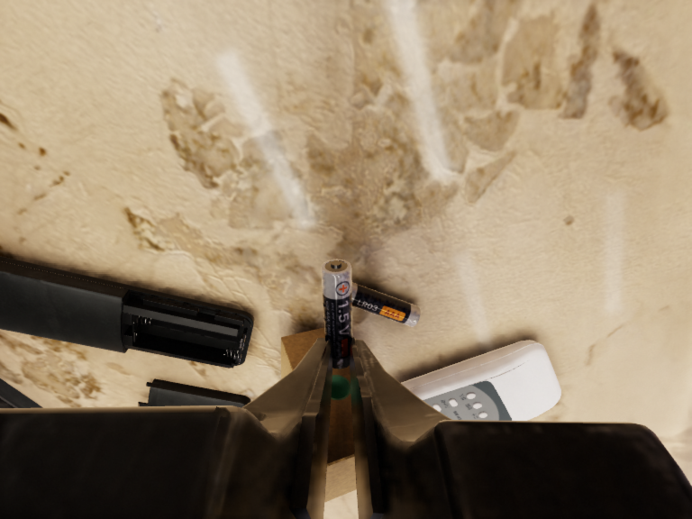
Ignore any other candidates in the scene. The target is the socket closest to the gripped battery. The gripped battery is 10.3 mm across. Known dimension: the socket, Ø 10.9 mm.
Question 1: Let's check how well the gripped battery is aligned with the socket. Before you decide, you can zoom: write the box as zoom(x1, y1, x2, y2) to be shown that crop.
zoom(250, 250, 420, 420)
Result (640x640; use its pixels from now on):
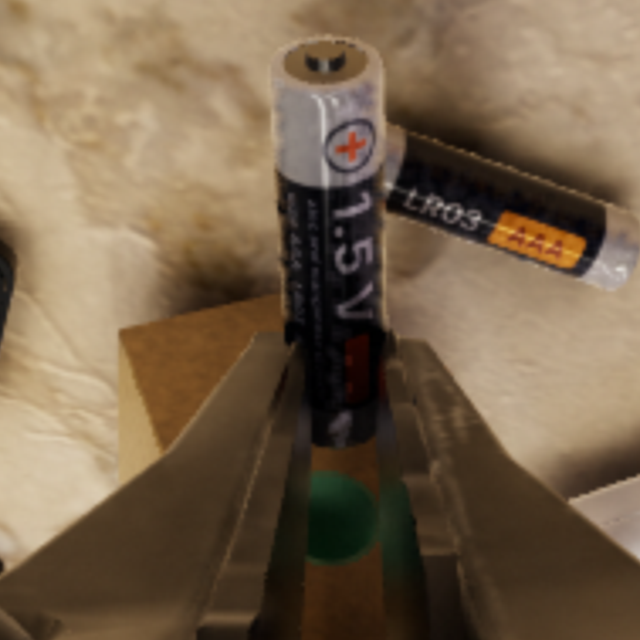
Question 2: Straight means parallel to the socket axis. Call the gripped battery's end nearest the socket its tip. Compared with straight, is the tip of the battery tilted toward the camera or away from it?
The tip is tilted 4° toward the camera.
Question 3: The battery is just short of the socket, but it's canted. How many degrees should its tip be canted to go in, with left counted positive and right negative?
+7°
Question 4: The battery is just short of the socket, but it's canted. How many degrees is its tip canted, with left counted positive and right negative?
-7°
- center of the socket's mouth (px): [327, 517]
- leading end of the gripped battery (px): [338, 414]
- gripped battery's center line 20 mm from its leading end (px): [333, 264]
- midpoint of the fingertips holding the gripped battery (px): [336, 325]
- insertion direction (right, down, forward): [-0.10, 0.82, 0.57]
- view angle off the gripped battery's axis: 45 deg
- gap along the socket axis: 16.6 mm
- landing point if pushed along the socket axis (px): [325, 513]
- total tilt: 8 deg
